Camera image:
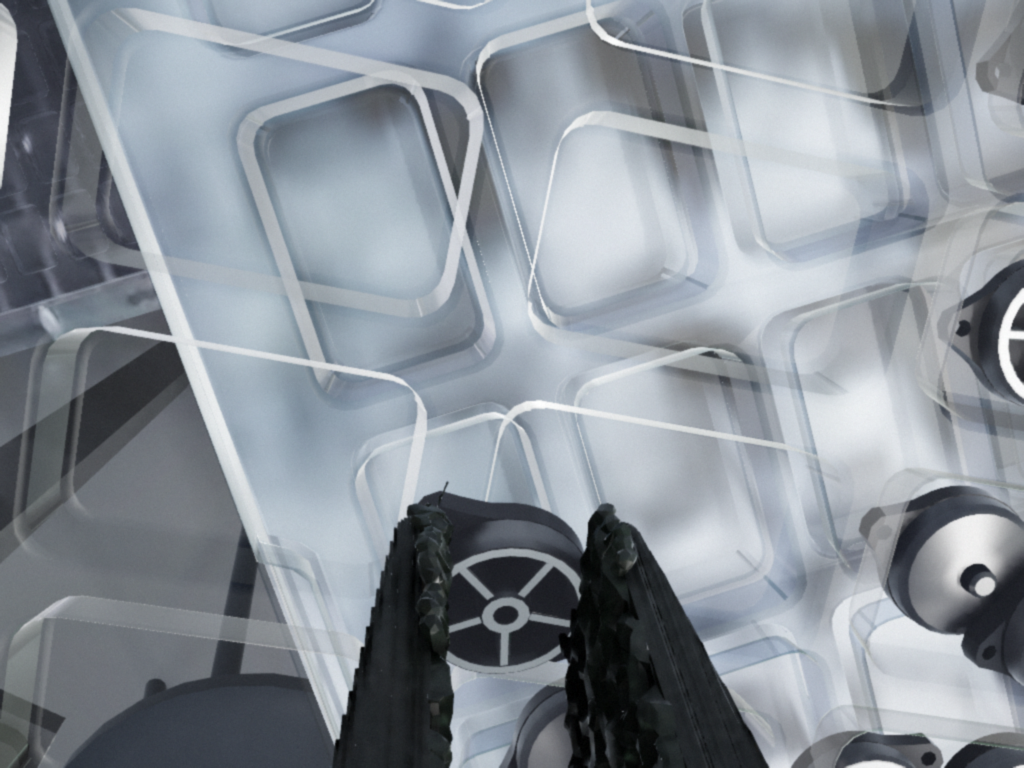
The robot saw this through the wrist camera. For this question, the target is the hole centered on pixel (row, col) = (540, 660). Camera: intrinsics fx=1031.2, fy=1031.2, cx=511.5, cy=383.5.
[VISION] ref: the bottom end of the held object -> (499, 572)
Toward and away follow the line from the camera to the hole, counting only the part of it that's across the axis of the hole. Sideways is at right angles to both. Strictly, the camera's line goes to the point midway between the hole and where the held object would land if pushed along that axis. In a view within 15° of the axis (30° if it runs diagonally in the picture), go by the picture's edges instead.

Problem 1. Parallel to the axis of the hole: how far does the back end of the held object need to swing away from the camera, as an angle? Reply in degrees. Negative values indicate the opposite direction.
-19
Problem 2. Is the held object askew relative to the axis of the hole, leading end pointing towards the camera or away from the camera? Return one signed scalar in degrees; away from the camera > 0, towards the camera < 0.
-19
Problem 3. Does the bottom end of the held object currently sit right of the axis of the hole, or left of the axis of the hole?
Left
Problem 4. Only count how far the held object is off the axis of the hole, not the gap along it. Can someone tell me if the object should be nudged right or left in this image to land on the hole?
It should be nudged right.
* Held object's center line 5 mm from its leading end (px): (504, 604)
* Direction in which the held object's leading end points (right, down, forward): [-0.11, -0.51, 0.85]
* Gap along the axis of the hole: 5.9 mm
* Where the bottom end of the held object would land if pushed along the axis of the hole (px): (494, 553)
